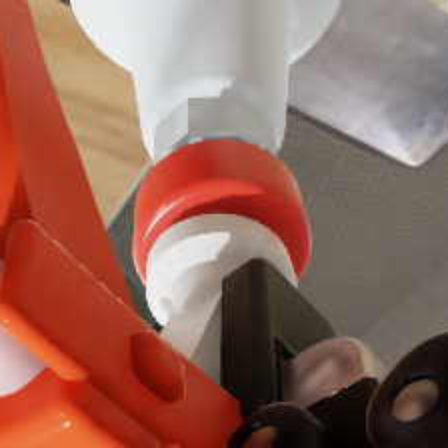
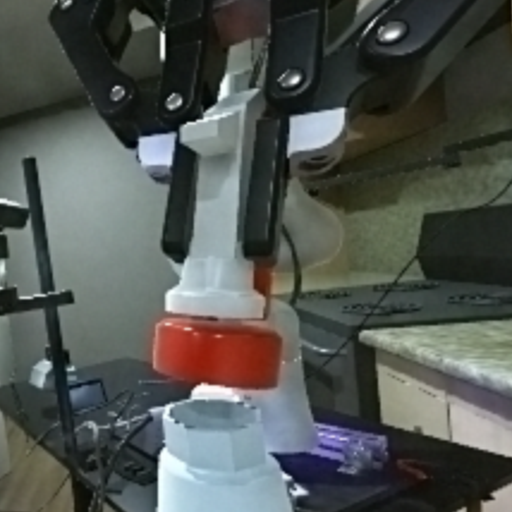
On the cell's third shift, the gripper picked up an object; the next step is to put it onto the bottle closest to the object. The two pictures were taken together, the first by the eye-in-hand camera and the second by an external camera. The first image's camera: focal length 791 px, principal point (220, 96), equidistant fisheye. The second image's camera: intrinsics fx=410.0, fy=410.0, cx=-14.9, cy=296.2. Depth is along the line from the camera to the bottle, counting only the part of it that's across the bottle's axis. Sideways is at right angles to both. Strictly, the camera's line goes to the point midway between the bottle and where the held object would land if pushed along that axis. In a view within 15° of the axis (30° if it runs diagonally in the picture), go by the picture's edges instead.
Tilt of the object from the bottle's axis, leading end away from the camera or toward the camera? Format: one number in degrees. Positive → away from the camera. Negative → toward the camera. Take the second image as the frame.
-6
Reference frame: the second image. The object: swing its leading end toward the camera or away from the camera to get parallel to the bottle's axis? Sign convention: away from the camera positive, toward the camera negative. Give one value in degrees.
+6
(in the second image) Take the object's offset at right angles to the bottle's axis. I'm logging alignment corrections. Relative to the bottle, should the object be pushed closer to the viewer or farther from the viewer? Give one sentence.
It should be pushed closer to the viewer.
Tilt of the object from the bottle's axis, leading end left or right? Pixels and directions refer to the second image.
Left
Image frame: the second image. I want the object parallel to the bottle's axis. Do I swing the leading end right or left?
Right
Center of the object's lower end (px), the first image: (218, 211)
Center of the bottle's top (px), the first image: (216, 178)
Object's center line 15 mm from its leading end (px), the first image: (223, 258)
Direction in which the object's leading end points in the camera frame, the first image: [-0.07, -0.44, 0.90]
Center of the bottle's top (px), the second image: (210, 413)
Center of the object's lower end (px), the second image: (211, 374)
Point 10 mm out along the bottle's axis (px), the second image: (206, 380)
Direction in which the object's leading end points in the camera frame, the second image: [-0.06, 1.00, 0.05]
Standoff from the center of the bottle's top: 11.7 mm
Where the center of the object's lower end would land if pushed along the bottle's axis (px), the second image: (216, 411)
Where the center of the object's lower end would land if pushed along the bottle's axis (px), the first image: (216, 171)
